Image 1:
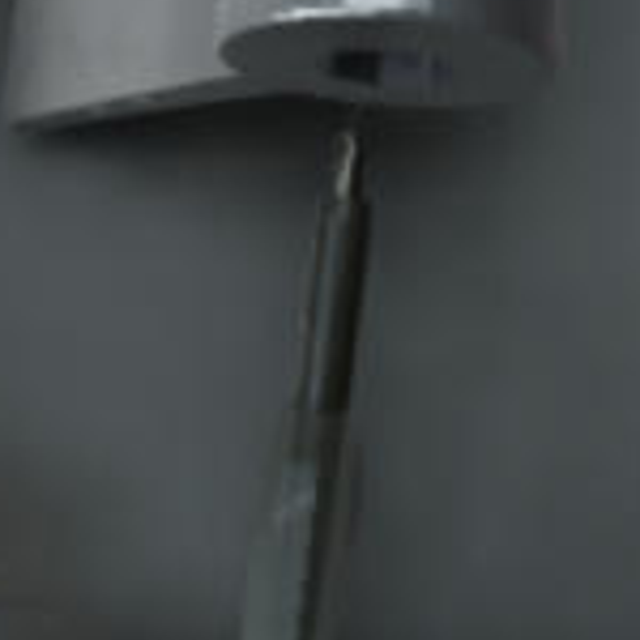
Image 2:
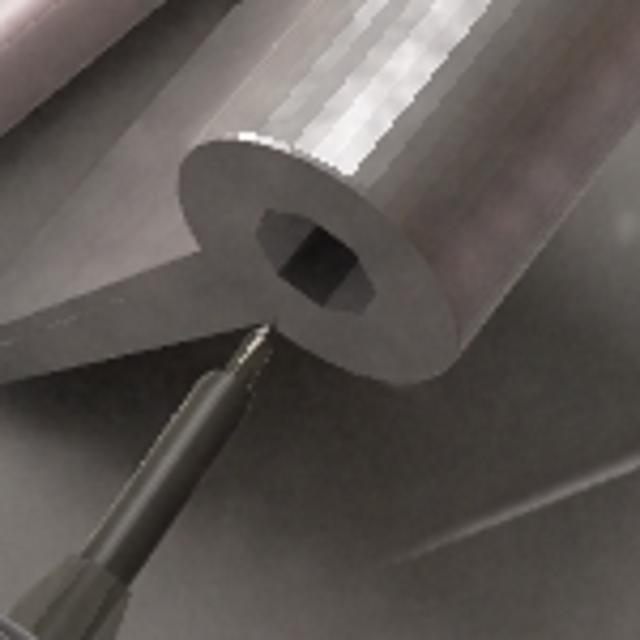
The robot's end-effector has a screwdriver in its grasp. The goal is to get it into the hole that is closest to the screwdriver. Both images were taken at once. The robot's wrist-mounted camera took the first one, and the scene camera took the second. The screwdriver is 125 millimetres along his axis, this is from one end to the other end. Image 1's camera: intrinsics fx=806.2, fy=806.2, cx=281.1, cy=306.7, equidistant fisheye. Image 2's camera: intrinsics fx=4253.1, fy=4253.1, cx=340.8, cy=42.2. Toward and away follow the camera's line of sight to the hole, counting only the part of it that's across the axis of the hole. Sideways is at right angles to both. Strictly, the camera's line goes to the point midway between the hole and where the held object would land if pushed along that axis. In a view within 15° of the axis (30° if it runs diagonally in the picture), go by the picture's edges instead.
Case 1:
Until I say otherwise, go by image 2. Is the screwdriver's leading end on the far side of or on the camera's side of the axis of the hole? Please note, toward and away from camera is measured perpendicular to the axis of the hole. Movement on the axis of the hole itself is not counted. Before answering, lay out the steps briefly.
Image 2: leading end at (278, 317), hole at (314, 262)
Image 1: leading end at (354, 116), hole at (387, 69)
Let g be the gap along the axis, d the offset away from image 2's camera, and s the offset to the right in image 2
s ≈ 0.6 mm
In image 2 it looks 6.1 mm out along the axis: 0.88 g + 0.47 d = 6.1
In image 1 it looks -2.9 mm across the axis (right is positive): -0.56 d + 0.83 s = -2.9
Solving: g = 3.7 mm, d = 6.1 mm
=> Far side

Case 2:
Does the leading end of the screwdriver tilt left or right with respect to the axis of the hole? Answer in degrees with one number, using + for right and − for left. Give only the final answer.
-4

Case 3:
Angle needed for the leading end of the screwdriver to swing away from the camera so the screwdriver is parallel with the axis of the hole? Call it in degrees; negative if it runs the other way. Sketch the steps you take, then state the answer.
Leading end at (278, 317)
30 mm back along its center line: (100, 576)
If it were straight, that would be at (93, 547)
The difference has a component of 23.3 px away from the camera
At about 4.34 px/mm, that's 23.3 / 4.34 = 5.4 mm
Its tail end leans asin(5.4 / 30) = 10° that way, so its leading end points towards the camera
=> 10
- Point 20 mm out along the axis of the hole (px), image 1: (372, 284)
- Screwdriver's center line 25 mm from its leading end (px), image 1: (327, 359)
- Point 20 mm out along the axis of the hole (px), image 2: (192, 414)
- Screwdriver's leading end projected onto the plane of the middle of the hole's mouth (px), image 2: (300, 290)
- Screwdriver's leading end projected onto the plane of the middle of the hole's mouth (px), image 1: (357, 80)

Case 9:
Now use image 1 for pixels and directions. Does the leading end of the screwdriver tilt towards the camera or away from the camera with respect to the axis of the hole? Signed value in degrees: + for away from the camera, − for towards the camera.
-11

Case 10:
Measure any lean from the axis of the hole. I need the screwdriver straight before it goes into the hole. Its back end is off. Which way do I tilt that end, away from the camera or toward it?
Toward the camera.
